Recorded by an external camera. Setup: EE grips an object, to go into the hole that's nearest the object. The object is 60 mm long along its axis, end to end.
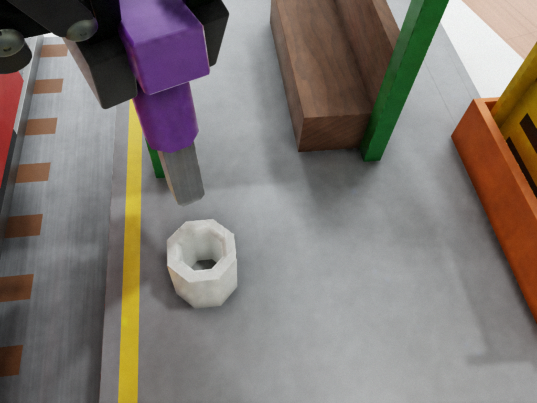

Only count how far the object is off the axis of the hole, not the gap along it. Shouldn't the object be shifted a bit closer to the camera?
Yes

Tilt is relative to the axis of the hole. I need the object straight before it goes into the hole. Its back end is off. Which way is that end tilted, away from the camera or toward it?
Away from the camera.

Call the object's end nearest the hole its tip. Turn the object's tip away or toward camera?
away

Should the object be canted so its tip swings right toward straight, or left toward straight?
Left

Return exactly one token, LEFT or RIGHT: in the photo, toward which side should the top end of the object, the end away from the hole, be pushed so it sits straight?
RIGHT

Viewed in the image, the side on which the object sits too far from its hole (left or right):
Left

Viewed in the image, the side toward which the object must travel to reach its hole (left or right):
Right

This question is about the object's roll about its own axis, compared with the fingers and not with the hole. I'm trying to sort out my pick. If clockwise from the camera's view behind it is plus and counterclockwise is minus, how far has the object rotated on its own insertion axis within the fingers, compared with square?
6°
